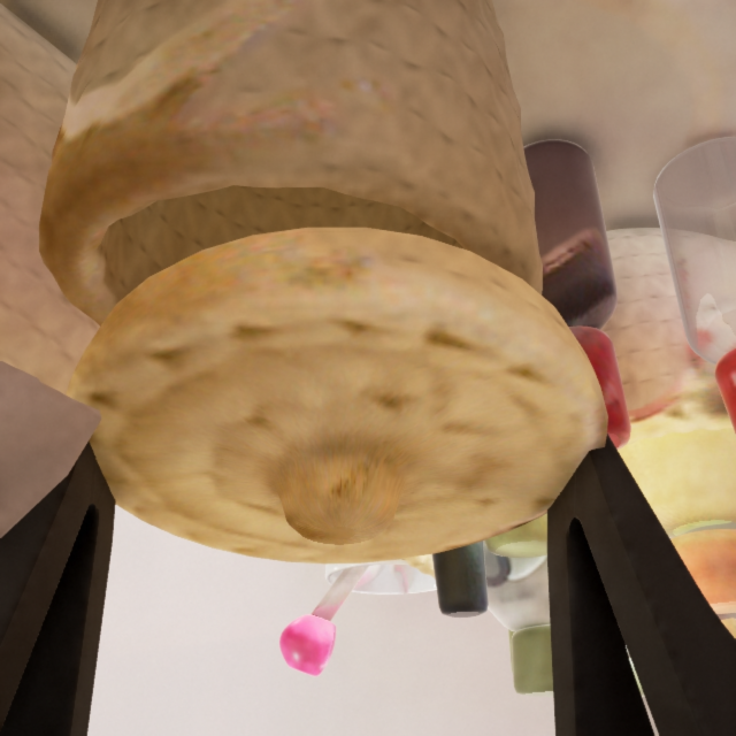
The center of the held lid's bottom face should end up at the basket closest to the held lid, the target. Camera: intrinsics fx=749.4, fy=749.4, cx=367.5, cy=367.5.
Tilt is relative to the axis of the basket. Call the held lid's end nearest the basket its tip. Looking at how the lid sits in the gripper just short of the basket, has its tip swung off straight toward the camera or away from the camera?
Its tip has swung 6° away from the camera.

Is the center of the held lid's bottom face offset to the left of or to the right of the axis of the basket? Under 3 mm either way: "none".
right

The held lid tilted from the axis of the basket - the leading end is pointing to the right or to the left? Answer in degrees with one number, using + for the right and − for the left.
0

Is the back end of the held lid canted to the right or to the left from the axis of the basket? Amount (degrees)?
0 deg
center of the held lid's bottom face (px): (340, 386)
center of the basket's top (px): (304, 312)
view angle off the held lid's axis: 57 deg
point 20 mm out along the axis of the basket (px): (300, 423)
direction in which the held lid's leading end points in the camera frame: [-0.02, -0.82, 0.57]
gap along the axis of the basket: 13.7 mm
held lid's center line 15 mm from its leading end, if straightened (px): (338, 478)
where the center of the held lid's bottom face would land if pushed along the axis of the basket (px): (341, 313)
